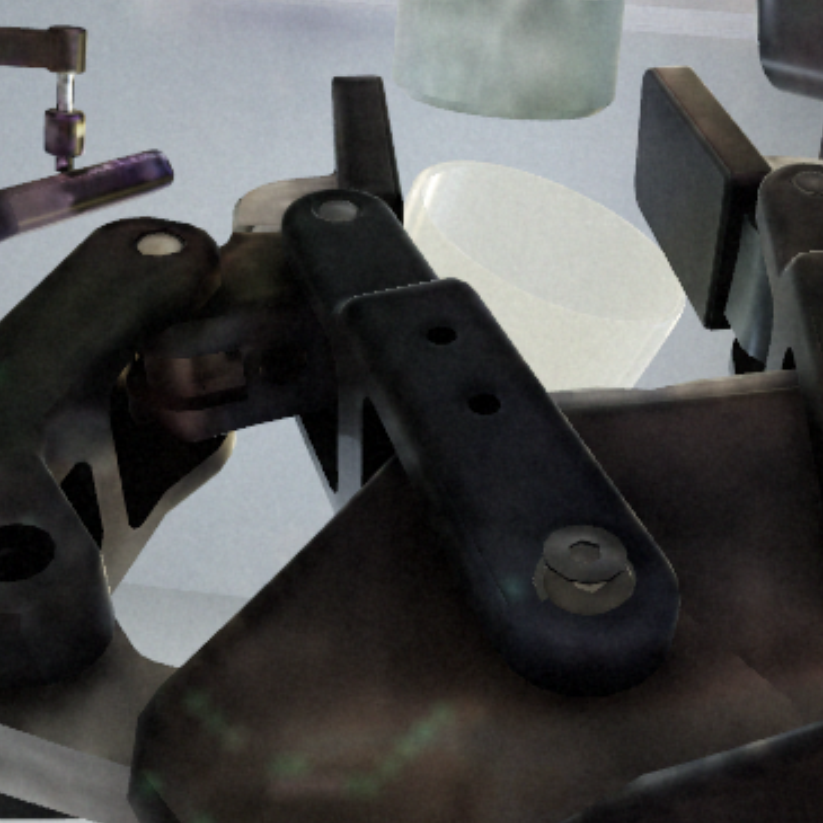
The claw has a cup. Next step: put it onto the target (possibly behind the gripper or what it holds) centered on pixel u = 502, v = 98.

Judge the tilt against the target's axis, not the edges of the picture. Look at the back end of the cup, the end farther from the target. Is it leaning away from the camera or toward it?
Away

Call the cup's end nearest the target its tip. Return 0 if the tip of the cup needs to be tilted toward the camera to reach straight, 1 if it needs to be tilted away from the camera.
1

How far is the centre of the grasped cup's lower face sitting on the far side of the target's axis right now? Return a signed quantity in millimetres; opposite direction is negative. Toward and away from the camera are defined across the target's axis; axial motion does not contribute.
8.0

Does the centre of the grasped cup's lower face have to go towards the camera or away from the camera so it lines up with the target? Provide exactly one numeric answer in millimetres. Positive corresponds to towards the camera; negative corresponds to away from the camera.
8.0
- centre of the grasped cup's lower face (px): (553, 236)
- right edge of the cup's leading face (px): (687, 289)
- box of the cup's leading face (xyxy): [413, 158, 687, 325]
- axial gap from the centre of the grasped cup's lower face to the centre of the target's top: 19.1 mm
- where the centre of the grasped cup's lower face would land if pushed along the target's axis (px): (569, 93)
